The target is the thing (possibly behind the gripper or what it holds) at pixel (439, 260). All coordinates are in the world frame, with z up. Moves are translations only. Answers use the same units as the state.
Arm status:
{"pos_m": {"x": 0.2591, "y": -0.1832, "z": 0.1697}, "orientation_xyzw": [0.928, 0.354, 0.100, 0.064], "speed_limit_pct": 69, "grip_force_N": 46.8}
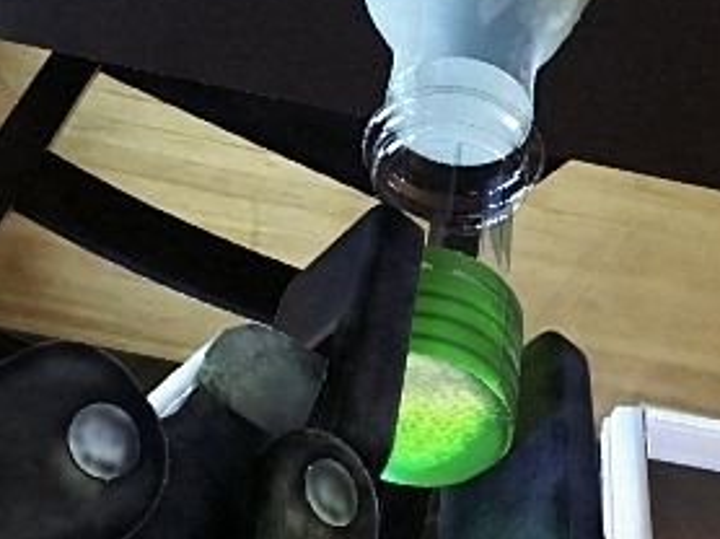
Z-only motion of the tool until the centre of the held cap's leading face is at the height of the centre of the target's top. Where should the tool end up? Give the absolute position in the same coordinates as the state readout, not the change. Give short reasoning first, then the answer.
Now at {"x": 0.2591, "y": -0.1832, "z": 0.1697}
Move by {"x": 0.0000, "y": 0.0000, "z": -0.0083}
x: 0.2591 + 0.0000 = 0.2591
y: -0.1832 + 0.0000 = -0.1832
z: 0.1697 - 0.0083 = 0.1614
=> {"x": 0.2591, "y": -0.1832, "z": 0.1614}

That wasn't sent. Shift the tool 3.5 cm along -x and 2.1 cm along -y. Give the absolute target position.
{"x": 0.2241, "y": -0.2042, "z": 0.1697}
